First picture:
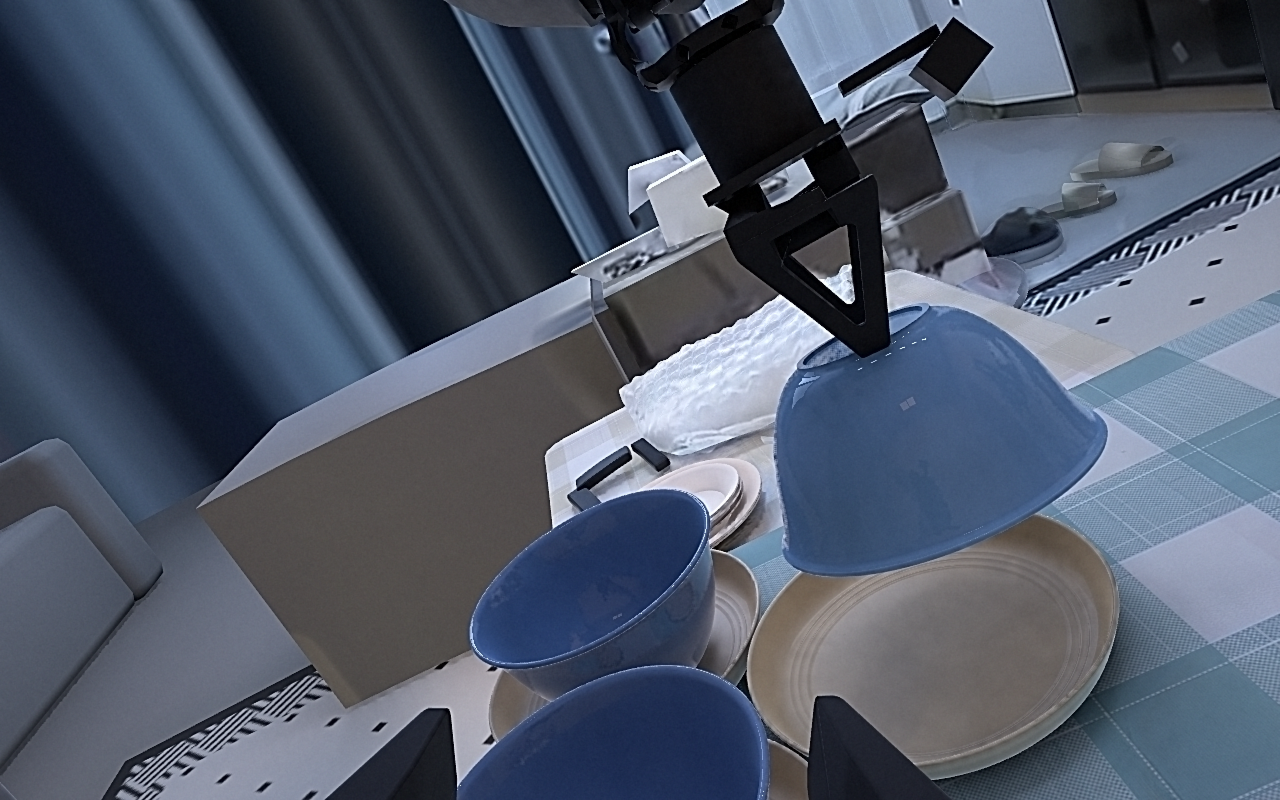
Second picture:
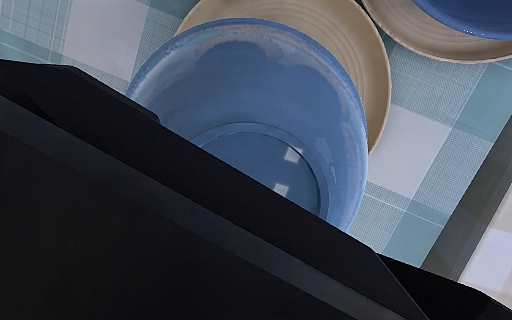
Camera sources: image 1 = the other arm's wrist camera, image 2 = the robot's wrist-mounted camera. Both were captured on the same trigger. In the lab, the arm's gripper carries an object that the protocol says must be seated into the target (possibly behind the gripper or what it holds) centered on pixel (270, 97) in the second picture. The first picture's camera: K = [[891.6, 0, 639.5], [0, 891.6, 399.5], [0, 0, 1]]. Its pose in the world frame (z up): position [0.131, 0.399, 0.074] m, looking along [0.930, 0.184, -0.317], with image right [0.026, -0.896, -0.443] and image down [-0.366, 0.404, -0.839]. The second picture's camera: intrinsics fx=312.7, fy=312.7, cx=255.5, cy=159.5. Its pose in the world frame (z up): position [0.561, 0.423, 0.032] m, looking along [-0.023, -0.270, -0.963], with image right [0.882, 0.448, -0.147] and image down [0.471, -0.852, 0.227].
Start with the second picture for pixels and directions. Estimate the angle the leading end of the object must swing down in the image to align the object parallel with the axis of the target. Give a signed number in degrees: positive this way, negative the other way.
3

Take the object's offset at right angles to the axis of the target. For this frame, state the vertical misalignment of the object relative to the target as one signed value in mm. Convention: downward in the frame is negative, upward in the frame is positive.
-35 mm

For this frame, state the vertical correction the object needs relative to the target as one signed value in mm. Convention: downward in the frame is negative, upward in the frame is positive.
+35 mm

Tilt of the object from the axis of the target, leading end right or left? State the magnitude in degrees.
11 degrees left

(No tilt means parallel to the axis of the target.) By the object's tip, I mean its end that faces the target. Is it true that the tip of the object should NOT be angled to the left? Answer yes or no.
yes
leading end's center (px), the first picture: [934, 486]
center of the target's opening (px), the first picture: [915, 617]
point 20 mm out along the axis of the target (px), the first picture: [902, 588]
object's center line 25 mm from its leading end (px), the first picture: [913, 444]
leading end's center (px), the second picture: [244, 152]
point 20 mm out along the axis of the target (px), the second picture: [267, 98]
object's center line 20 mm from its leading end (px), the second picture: [244, 160]
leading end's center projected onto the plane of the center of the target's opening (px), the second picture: [257, 137]
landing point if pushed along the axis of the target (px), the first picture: [976, 586]

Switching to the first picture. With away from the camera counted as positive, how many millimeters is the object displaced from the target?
7 mm

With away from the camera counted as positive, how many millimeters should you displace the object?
-7 mm
